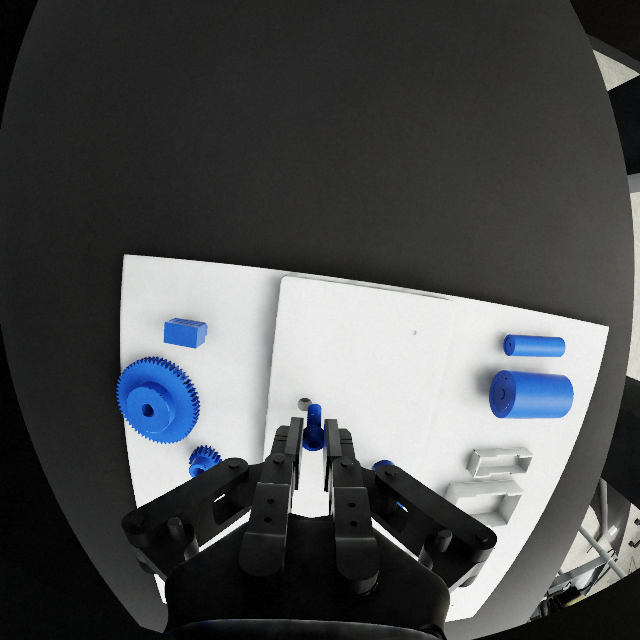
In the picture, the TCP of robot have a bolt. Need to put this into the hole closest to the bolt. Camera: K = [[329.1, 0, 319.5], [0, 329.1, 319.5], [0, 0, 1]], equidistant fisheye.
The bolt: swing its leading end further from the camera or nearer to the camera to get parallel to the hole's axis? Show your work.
Leading end at [314, 408]
20 mm back along its center line: [313, 432]
If it were straight, that would be at [314, 423]
The difference has a component of 10.2 px further from the camera
At about 1.59 px/mm, that's 10.2 / 1.59 = 6.4 mm
Its tail end leans asin(6.4 / 20) = 19° that way, so its leading end points nearer to the camera
Final answer: Further
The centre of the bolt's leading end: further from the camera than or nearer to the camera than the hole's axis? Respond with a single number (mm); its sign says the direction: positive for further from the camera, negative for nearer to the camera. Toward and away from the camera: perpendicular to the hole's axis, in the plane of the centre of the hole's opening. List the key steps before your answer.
Leading end at [314, 408], hole at [304, 404]
Gap along the axis ≈ 4.7 mm
Pushed straight in, it lands at [314, 405]
Its miss has a component of 0.1 px further from the camera
Scale that way ≈ 1.48 px/mm
Offset = 0.1 / 1.48 = 0.1 mm
Final answer: 0.1
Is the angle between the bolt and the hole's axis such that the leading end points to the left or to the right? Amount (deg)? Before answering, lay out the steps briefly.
Leading end at [314, 408]
20 mm back along its center line: [313, 432]
If it were straight, that would be at [314, 423]
The difference has a component of 0.7 px to the left
At about 1.84 px/mm, that's 0.7 / 1.84 = 0.4 mm
Its tail end leans asin(0.4 / 20) = 1° that way, so its leading end points to the right
Final answer: 1° right
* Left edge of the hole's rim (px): [297, 404]
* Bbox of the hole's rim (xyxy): [297, 397, 312, 411]
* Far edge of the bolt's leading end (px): [314, 413]
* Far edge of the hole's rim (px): [304, 411]
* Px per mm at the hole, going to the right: 1.6
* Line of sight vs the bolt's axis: 43°
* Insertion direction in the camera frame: [-0.01, -0.16, 0.99]
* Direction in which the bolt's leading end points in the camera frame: [0.02, -0.47, 0.88]
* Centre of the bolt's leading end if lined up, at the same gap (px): [304, 407]
